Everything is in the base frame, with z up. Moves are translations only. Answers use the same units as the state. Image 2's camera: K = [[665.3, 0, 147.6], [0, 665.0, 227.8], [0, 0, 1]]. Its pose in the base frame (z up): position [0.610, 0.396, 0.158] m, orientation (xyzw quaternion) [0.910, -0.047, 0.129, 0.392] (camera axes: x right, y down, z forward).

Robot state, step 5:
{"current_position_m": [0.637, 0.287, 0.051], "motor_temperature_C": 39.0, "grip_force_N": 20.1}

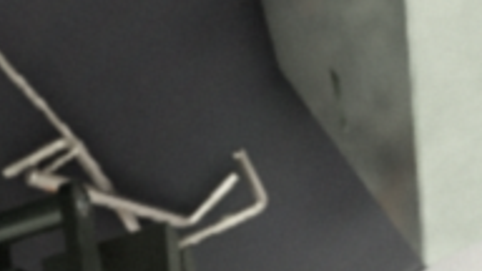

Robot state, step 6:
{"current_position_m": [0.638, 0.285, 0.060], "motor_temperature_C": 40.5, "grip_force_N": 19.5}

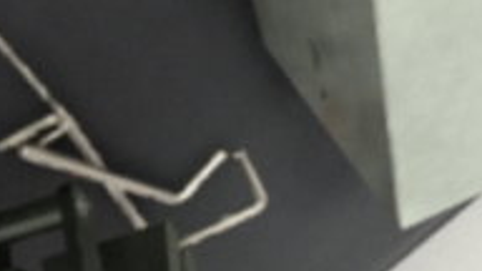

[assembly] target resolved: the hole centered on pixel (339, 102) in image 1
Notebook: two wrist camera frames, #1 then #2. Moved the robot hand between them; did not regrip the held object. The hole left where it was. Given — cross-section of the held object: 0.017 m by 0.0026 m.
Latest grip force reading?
19.5 N
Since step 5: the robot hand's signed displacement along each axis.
[0.001, -0.002, 0.009]
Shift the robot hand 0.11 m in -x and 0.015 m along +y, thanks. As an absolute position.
[0.528, 0.300, 0.060]
